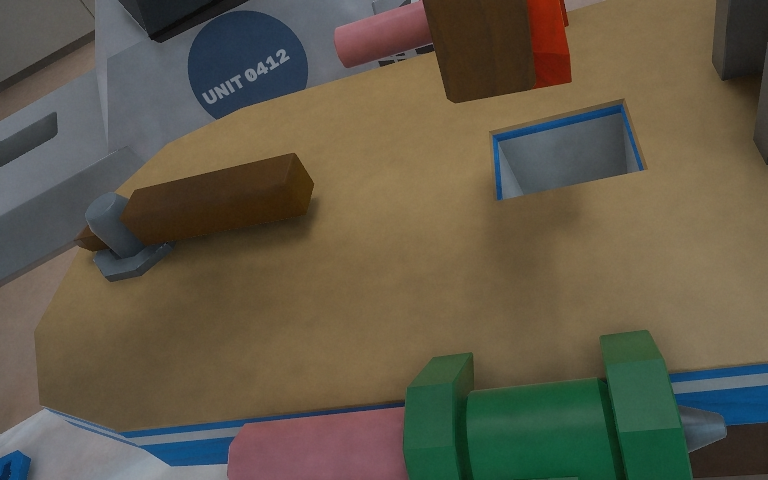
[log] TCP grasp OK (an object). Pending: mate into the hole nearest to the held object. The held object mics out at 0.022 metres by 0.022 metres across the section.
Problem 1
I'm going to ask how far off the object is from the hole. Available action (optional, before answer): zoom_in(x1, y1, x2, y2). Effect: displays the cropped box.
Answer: zoom_in(350, 0, 730, 380)
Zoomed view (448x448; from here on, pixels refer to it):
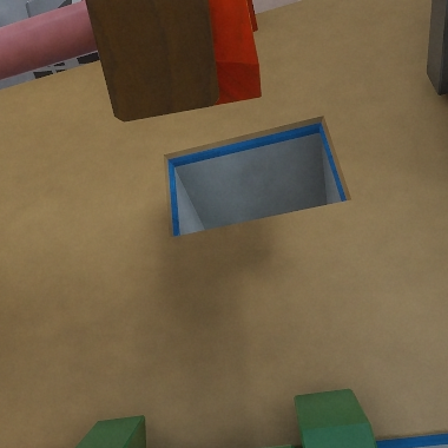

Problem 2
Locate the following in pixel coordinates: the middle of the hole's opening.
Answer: (248, 175)

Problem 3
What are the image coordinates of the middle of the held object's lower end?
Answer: (185, 74)

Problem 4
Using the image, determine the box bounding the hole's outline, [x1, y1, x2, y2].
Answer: [164, 116, 349, 236]

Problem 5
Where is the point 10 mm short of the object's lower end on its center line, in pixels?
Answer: (176, 18)

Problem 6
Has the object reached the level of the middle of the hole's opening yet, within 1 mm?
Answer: No

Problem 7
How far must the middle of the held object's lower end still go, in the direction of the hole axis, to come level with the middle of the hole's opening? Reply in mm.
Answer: 28.5 mm

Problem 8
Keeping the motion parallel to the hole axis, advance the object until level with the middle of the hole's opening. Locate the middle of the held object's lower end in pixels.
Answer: (217, 200)

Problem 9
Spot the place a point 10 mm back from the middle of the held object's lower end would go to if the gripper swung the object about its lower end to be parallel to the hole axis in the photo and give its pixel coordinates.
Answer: (171, 19)

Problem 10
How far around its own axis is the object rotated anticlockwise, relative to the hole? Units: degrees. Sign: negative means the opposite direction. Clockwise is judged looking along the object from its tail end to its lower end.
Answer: -1

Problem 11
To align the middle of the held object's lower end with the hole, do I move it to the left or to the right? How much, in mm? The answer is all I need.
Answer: Right, 6.6 mm

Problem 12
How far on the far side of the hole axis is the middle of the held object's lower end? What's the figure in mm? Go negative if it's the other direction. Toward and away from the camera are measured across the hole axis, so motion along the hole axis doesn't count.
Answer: -5.0

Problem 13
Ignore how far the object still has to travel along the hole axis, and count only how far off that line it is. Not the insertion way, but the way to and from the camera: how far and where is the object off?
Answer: 5.0 mm too close to the camera

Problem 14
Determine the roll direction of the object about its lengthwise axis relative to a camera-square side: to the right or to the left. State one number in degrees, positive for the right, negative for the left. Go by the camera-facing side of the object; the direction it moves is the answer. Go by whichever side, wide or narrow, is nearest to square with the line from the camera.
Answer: -2

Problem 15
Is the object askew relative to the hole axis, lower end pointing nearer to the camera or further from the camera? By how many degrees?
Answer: Further, 1 degree
